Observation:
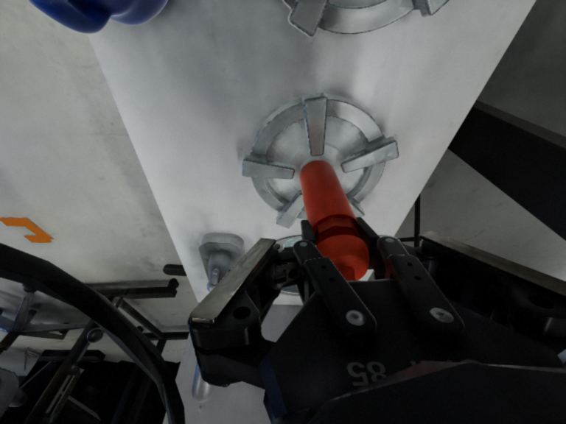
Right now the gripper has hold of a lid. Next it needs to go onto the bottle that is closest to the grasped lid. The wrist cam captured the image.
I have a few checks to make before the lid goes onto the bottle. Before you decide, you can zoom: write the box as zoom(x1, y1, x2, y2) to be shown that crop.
zoom(280, 210, 380, 310)
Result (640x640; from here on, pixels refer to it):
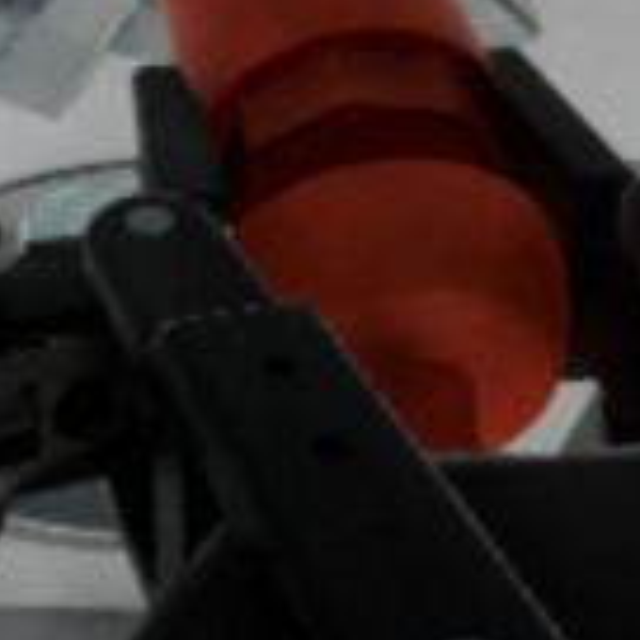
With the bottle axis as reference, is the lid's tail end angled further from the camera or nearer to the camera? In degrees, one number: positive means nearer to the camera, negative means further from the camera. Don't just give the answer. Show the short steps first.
Leading end at (378, 287)
10 mm back along its center line: (399, 368)
If it were straight, that would be at (398, 374)
The difference has a component of 4.9 px nearer to the camera
At about 5.98 px/mm, that's 4.9 / 5.98 = 0.8 mm
Its tail end leans asin(0.8 / 10) = 5° that way, so its leading end points further from the camera
Answer: 5
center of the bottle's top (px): (362, 197)
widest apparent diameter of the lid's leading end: 364 px
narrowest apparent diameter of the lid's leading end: 237 px
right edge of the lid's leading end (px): (560, 250)
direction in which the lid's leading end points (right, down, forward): [0.00, -0.60, 0.80]
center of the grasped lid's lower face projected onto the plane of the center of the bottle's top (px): (357, 198)
